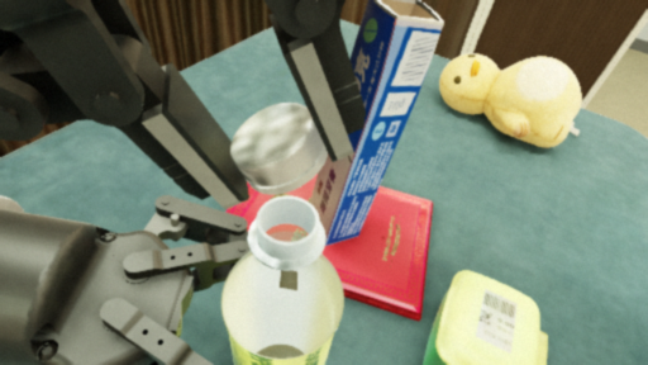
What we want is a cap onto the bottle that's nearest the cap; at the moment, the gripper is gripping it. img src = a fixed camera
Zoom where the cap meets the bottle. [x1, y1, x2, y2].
[200, 130, 390, 320]
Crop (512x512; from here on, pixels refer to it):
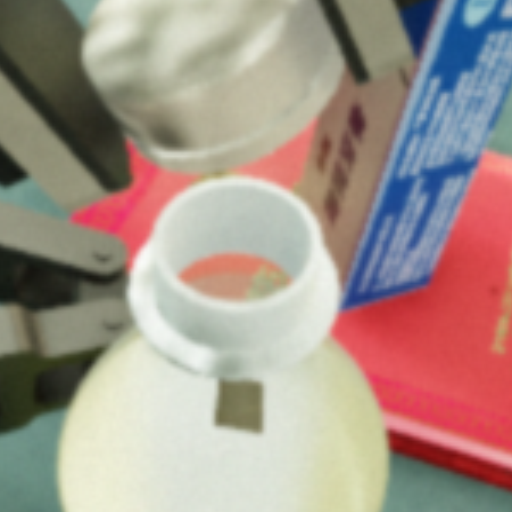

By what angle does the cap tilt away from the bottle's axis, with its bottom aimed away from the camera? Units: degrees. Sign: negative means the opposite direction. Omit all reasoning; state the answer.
4

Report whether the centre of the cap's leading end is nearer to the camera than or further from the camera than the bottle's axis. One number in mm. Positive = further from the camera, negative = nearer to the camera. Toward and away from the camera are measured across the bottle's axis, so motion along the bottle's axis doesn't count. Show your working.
Bottom at (234, 78), bottle at (237, 238)
Gap along the axis ≈ 35.1 mm
Pushed straight on, it lands at (223, 263)
Its miss has a component of 25.9 px nearer to the camera
Scale that way ≈ 5.54 px/mm
Offset = 25.9 / 5.54 = 4.7 mm
=> -4.7

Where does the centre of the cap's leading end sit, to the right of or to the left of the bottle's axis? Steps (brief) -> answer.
Bottom at (234, 78), bottle at (237, 238)
Gap along the axis ≈ 35.1 mm
Pushed straight on, it lands at (223, 263)
Its miss has a component of 12.4 px to the left
Scale that way ≈ 7.0 px/mm
Offset = 12.4 / 7.0 = 1.8 mm
=> left
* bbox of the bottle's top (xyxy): [151, 175, 322, 309]
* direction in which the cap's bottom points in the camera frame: [0.34, 0.61, 0.71]
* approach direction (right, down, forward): [-0.11, 0.70, 0.71]
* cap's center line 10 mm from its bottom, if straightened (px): (238, 11)
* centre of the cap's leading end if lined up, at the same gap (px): (251, 53)
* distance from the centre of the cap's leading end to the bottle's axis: 5.0 mm
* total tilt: 27°
